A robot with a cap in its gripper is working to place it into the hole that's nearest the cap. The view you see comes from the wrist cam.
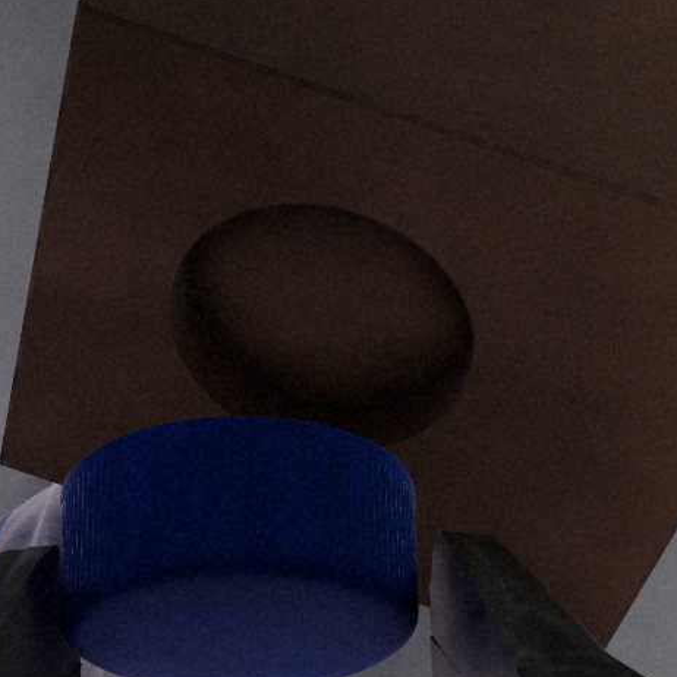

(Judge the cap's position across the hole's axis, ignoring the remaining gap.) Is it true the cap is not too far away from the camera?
Yes
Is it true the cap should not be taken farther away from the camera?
No
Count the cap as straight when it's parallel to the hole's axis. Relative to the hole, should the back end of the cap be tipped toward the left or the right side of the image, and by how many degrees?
Toward the left side, 18 degrees
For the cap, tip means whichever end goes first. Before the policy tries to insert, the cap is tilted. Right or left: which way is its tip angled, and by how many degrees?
Left, 18 degrees
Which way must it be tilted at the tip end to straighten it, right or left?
right
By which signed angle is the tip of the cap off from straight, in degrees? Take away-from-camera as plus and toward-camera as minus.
-17°
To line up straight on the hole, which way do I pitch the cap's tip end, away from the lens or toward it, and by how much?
Away from the lens, 17°
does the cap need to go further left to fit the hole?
no
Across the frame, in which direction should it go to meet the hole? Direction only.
right
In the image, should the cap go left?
No
